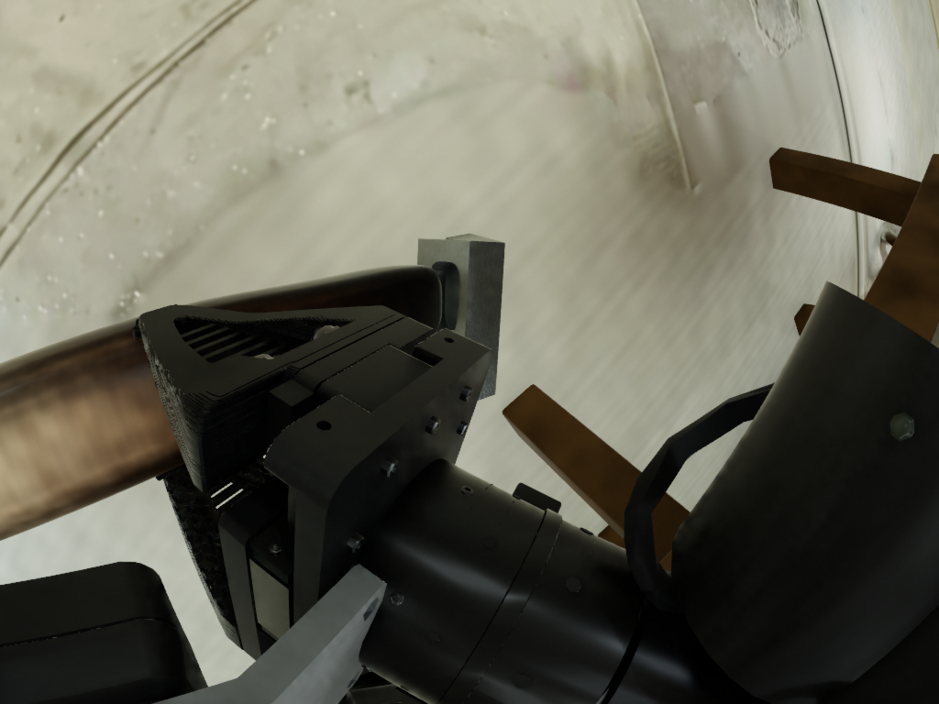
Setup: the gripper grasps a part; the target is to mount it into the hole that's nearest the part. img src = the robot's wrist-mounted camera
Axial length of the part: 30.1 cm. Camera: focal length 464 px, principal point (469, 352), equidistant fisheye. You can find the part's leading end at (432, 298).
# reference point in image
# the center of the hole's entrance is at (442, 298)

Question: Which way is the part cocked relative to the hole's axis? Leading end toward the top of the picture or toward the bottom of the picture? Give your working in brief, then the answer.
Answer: Leading end at (432, 298)
50 mm back along its center line: (367, 319)
If it were straight, that would be at (356, 306)
The difference has a component of 14.4 px toward the bottom of the picture
At about 2.12 px/mm, that's 14.4 / 2.12 = 6.8 mm
Its rear end leans asin(6.8 / 50) = 8° that way, so its leading end points toward the top of the picture
Answer: Up

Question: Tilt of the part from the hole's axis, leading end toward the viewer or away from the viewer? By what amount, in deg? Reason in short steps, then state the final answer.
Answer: Leading end at (432, 298)
50 mm back along its center line: (367, 319)
If it were straight, that would be at (356, 306)
The difference has a component of 7.6 px toward the viewer
At about 1.2 px/mm, that's 7.6 / 1.2 = 6.3 mm
Its rear end leans asin(6.3 / 50) = 7° that way, so its leading end points away from the viewer
Answer: Away, 7°

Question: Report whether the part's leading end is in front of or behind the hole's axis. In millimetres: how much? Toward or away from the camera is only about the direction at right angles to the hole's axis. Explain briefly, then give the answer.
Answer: Leading end at (432, 298), hole at (442, 298)
Gap along the axis ≈ 10.5 mm
Pushed straight in, it lands at (445, 297)
Its miss has a component of 2.8 px toward the viewer
Scale that way ≈ 1.26 px/mm
Offset = 2.8 / 1.26 = 2.2 mm
Answer: In front, 2.2 mm

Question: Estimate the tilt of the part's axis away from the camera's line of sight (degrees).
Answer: 40°

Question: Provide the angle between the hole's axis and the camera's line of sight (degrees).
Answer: 45°

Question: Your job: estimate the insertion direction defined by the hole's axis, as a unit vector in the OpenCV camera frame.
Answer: [0.66, -0.15, 0.73]

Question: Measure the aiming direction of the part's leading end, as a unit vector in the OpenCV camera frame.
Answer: [0.55, -0.28, 0.79]
